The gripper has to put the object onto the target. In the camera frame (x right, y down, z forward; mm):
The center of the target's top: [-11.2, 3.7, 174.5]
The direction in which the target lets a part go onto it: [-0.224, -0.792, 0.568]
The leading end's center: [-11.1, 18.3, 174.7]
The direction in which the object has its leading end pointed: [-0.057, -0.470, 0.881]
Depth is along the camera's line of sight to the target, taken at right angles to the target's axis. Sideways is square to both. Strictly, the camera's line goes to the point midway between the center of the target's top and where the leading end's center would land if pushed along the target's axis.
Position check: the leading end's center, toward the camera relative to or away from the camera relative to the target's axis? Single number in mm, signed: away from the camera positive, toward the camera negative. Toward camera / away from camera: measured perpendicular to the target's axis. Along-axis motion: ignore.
8
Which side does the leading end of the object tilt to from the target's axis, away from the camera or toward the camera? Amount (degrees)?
27° away
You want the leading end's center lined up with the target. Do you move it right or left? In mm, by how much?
3 mm right
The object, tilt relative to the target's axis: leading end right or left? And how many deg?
7° right
